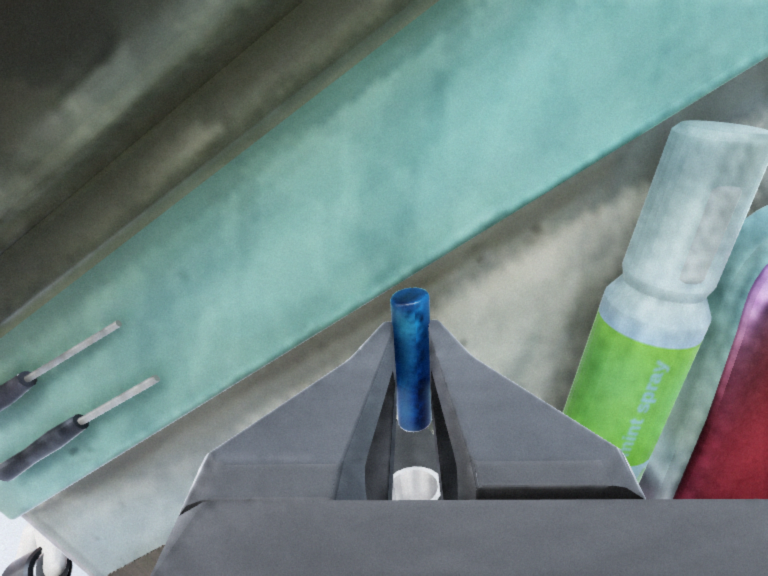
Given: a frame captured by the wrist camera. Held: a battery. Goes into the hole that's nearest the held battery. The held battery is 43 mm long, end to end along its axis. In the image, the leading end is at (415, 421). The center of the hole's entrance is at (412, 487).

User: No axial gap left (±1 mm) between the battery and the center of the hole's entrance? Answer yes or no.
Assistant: No
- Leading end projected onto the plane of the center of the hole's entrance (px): (422, 481)
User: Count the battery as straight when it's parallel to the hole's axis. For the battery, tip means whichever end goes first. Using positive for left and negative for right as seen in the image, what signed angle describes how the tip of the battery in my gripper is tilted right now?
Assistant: 3°
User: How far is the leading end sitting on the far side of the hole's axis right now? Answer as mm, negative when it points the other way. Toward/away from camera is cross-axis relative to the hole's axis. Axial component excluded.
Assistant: 2.3
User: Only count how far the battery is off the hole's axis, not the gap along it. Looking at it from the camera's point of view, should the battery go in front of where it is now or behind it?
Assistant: front
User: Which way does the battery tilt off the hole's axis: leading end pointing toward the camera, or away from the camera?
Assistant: Away
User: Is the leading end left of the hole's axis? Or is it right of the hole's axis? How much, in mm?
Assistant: Right, 3.4 mm
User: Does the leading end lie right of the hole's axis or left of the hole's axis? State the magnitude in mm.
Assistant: Right, 3.4 mm
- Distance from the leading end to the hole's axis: 4.1 mm
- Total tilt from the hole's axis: 6°
